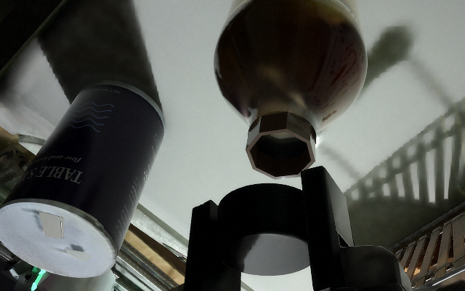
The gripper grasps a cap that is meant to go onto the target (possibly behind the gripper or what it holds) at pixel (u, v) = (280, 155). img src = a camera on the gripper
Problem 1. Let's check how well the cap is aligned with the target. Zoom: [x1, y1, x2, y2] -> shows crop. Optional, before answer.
[150, 70, 370, 290]
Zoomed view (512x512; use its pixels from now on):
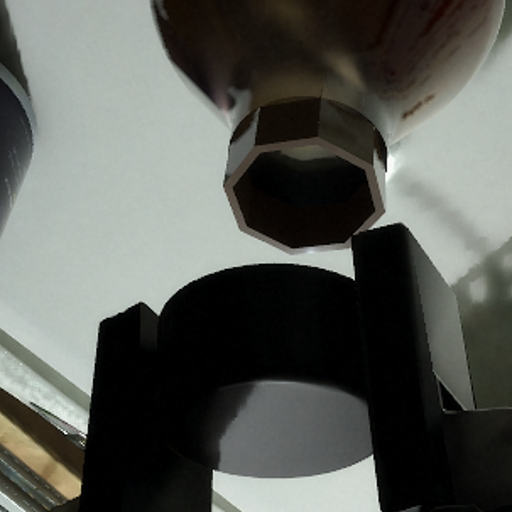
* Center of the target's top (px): (303, 199)
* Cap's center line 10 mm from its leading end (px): (274, 394)
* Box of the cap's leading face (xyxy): [158, 261, 389, 382]
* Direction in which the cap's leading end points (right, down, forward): [0.03, -0.77, 0.63]
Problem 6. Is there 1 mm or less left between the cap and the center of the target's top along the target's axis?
No
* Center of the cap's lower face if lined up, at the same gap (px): (290, 340)
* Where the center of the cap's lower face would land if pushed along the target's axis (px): (288, 186)
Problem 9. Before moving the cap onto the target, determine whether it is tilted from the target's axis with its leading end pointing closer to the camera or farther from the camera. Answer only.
Closer
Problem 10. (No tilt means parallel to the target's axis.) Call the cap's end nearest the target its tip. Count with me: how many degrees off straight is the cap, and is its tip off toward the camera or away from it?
9 degrees, toward the camera.
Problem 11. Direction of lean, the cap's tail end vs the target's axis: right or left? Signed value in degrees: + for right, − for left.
7
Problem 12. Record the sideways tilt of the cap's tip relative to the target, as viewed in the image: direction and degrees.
Left, 7°
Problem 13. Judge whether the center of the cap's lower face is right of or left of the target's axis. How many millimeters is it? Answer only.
2.6 mm left
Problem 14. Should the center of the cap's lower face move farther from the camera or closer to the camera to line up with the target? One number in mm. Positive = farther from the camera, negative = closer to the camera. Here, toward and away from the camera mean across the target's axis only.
2.3
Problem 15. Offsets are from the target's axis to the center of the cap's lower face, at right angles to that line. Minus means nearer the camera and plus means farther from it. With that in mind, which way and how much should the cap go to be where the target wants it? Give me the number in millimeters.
+2.3 mm
